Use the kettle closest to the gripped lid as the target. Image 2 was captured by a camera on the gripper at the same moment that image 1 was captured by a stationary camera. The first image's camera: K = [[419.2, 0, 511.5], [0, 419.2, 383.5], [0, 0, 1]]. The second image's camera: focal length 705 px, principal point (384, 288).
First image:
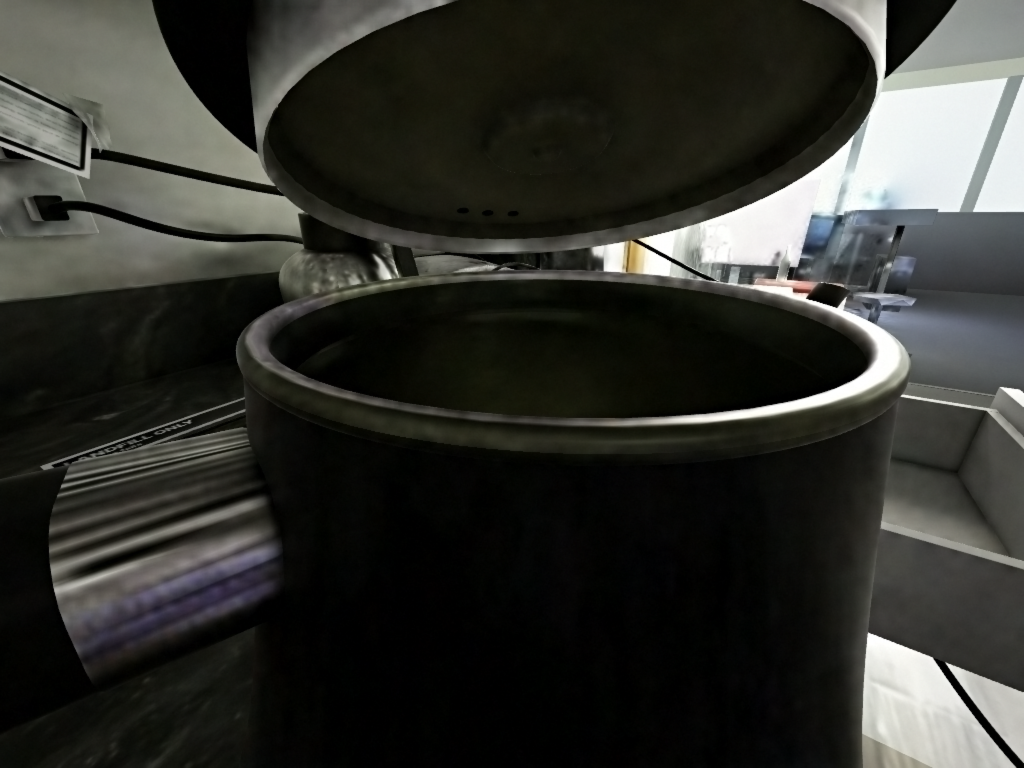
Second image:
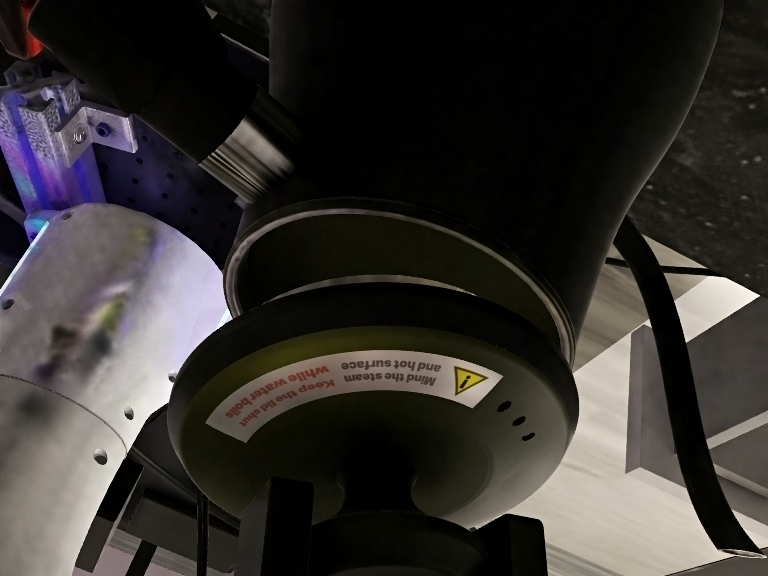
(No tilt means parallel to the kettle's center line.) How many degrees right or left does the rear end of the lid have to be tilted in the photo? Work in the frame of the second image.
15° left.
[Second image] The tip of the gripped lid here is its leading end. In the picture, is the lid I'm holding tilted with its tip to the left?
Yes
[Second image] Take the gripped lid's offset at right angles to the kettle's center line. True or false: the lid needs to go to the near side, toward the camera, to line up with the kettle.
False
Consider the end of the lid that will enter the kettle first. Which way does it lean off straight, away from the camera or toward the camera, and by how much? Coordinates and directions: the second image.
Away from the camera, 9°
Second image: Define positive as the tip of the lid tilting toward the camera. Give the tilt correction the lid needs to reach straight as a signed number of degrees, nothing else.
9
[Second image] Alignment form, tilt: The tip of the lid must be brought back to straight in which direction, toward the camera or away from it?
The tip must be brought back 9° toward the camera.
